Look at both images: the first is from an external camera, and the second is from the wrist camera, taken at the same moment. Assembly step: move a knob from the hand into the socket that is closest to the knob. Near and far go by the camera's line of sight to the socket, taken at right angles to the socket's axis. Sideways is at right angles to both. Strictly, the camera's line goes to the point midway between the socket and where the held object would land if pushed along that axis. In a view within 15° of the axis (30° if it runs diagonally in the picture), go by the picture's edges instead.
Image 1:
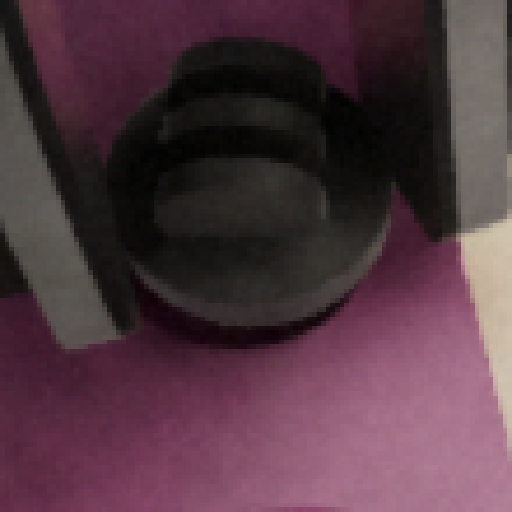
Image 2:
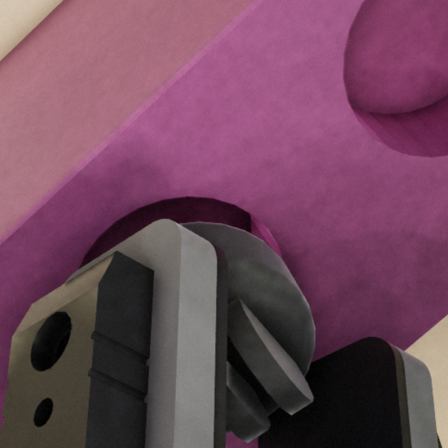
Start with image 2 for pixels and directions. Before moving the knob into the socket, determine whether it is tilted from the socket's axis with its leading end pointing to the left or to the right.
right

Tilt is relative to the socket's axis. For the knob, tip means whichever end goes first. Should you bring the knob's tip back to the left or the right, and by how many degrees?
The left, 3°

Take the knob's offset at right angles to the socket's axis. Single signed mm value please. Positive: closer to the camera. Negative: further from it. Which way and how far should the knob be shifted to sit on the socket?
-2

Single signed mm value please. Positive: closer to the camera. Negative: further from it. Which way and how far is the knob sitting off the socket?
2
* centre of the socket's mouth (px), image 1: (237, 227)
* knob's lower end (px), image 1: (252, 209)
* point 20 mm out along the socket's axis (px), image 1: (220, 153)
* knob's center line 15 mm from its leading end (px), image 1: (241, 141)
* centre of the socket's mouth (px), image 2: (181, 292)
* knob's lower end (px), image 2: (190, 310)
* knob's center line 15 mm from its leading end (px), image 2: (226, 389)
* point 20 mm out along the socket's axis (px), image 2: (235, 388)
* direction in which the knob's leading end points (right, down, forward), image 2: [-0.25, -0.58, 0.78]
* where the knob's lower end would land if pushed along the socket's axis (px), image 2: (174, 282)
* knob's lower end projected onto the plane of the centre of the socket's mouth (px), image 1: (256, 230)

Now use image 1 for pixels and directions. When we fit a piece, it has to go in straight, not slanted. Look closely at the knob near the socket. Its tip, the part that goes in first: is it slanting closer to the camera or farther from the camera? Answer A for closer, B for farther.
A

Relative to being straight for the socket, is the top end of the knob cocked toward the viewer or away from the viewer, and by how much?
Away from the viewer, 3°
